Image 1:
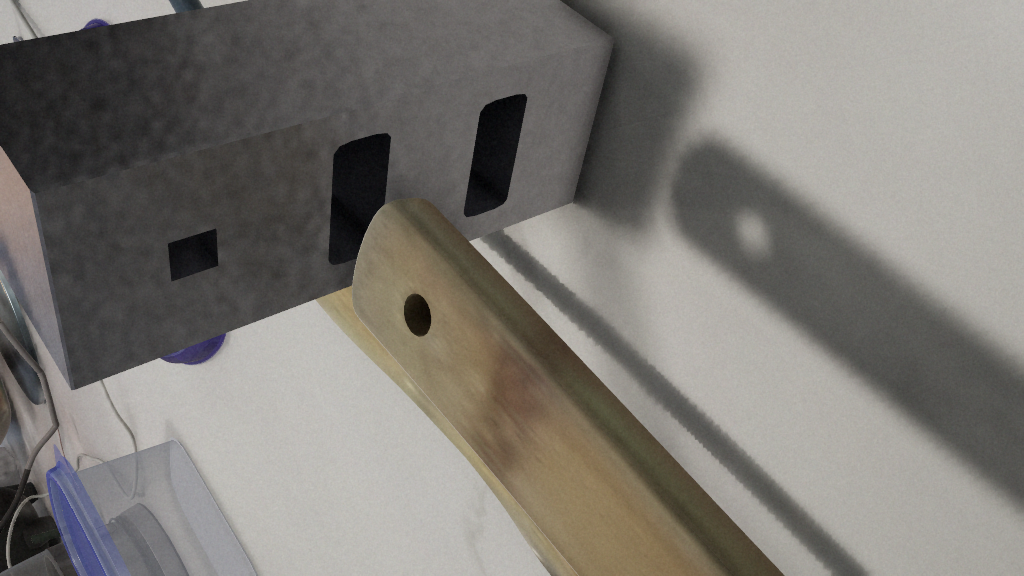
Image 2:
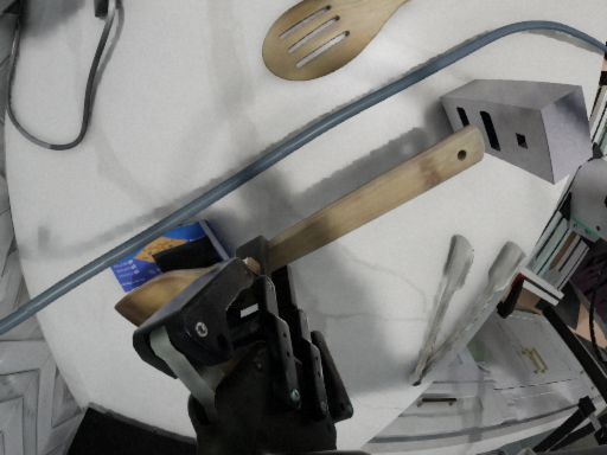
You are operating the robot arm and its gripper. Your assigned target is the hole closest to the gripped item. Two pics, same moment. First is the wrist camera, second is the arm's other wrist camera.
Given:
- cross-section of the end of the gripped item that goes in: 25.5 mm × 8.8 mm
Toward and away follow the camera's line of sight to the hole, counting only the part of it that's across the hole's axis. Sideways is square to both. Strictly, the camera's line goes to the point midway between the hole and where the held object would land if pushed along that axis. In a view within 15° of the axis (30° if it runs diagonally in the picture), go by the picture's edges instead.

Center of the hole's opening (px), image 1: [358, 201]
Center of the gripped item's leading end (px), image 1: [375, 244]
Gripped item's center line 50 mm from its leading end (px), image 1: [551, 437]
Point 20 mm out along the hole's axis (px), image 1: [419, 265]
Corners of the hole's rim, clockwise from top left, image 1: [334, 145], [391, 129], [380, 250], [327, 268]
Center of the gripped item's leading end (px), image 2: [480, 139]
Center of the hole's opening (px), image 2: [490, 131]
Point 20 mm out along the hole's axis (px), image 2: [468, 143]
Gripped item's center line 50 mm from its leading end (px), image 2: [418, 174]
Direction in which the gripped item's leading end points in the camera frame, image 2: [0.86, -0.47, -0.21]
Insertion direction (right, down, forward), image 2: [0.85, -0.47, -0.22]
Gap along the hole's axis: 11.5 mm
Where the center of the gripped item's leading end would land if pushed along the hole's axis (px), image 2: [493, 131]
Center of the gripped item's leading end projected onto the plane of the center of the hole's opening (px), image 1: [341, 207]

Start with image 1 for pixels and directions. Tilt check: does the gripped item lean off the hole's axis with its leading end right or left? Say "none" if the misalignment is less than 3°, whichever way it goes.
none

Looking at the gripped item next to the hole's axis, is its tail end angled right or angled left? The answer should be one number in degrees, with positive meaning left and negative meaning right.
1

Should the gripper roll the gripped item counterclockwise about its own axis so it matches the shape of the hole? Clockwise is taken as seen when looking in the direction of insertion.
Yes

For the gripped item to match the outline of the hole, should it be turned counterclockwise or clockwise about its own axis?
Counterclockwise

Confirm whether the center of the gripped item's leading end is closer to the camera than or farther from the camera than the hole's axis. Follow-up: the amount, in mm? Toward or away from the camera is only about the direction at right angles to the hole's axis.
Closer, 2.0 mm

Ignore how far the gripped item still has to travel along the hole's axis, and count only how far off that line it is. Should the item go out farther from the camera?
Yes

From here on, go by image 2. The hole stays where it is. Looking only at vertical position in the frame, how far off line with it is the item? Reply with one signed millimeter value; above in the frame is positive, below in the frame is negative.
-1.4 mm

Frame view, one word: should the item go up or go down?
up
